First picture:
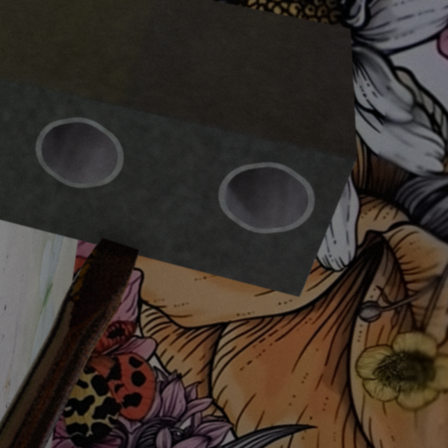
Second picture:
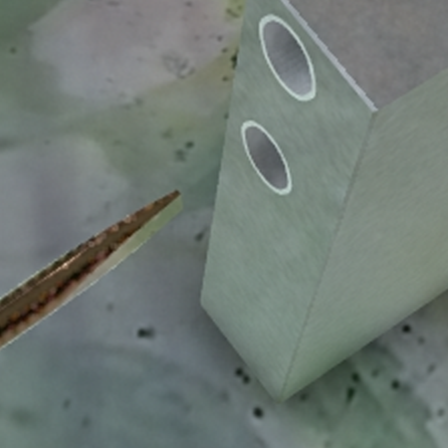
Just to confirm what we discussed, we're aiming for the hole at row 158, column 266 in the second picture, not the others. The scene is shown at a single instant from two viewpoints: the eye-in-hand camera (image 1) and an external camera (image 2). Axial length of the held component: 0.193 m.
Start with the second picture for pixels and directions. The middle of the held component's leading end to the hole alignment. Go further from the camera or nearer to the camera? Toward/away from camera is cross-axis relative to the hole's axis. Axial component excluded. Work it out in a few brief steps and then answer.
The second picture: leading end at (180, 199), hole at (266, 158)
The first picture: leading end at (120, 246), hole at (79, 153)
Let g be the gap along the axis, d the offset away from the second picture's camera, and s the offset downward in the second picture
s ≈ -1.3 mm
In the second picture it looks 12.2 mm out along the axis: 0.94 g + 0.35 d = 12.2
In the first picture it looks 9.2 mm across the axis (right is positive): -0.98 d - 0.2 s = 9.2
Solving: g = 16.4 mm, d = -9.1 mm
So: further

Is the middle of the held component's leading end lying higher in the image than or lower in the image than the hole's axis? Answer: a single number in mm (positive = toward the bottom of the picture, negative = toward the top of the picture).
-1.3

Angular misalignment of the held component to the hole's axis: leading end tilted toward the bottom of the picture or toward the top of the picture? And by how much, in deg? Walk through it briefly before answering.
Leading end at (180, 199)
20 mm back along its center line: (51, 288)
If it were straight, that would be at (48, 279)
The difference has a component of 8.9 px toward the bottom of the picture
At about 8.07 px/mm, that's 8.9 / 8.07 = 1.1 mm
Its tail end leans asin(1.1 / 20) = 3° that way, so its leading end points toward the top of the picture
So: 3 deg up

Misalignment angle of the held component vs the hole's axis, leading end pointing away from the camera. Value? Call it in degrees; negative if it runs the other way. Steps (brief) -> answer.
If it were straight, the held component would be seen about 73° from end-on
It's seen about 79° from end-on
Its tail end leans 79 - 73 = 6° further from the camera, so its leading end points nearer to the camera
So: -6
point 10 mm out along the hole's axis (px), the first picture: (64, 190)
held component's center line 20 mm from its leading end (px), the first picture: (69, 343)
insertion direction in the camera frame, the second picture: [0.78, -0.53, 0.33]
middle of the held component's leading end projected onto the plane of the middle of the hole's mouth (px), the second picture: (281, 137)
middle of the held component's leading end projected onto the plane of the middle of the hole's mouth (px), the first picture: (139, 180)
